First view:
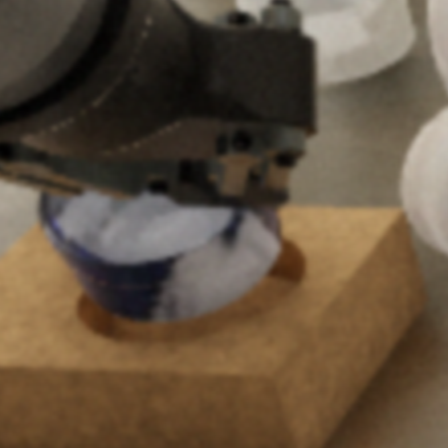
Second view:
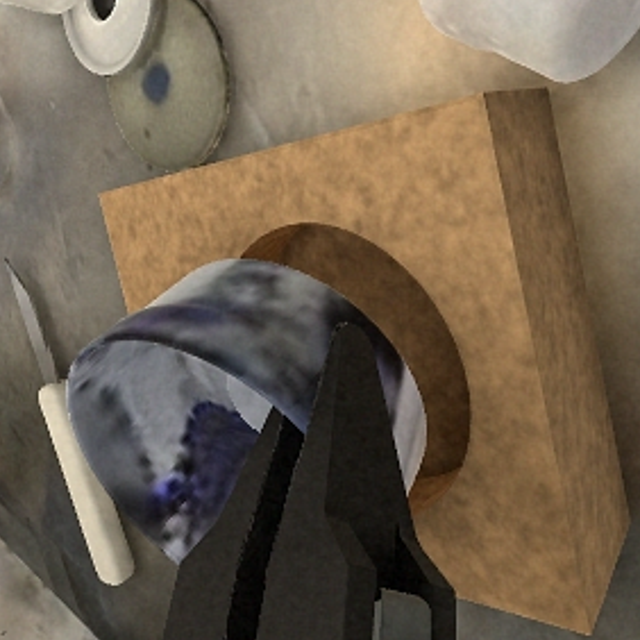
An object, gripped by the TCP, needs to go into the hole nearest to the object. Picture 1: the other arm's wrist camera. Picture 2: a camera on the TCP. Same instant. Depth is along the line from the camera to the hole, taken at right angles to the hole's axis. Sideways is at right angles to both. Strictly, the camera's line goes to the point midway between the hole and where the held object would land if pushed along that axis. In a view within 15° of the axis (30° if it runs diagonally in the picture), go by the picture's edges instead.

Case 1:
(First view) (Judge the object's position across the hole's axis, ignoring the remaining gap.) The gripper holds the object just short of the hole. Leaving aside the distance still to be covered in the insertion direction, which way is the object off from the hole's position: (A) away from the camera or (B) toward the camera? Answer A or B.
A

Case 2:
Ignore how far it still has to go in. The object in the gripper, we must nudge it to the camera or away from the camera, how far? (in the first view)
To the camera, 3.0 mm.

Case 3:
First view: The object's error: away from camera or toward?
Away from the camera.

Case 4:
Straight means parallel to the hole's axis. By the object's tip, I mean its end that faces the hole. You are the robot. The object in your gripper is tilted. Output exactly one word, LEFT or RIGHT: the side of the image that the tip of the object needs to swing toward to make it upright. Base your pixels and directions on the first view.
LEFT

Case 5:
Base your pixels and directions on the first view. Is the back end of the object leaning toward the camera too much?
Yes

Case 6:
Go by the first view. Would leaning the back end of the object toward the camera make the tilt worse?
Yes
